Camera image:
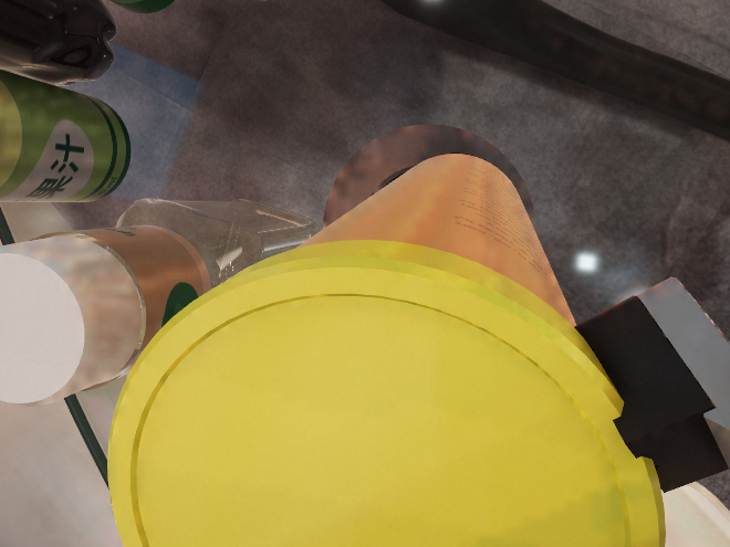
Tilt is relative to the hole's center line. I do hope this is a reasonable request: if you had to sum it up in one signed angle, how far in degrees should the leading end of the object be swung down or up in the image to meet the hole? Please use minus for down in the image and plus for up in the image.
-8.8°
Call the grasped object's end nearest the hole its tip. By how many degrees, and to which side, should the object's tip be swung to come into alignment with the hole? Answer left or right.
4.0 degrees, left
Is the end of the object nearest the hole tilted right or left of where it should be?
right
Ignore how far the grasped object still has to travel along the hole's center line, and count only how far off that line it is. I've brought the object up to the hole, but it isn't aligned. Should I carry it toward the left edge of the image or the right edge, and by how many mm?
The left edge, 13.8 mm
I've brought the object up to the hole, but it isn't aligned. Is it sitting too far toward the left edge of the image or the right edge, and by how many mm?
The right edge, 13.8 mm
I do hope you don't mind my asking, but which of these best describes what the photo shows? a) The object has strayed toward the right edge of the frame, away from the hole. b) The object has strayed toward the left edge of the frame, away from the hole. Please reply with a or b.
a
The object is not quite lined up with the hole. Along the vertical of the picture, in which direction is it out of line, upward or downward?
Upward
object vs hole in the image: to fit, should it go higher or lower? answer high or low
low
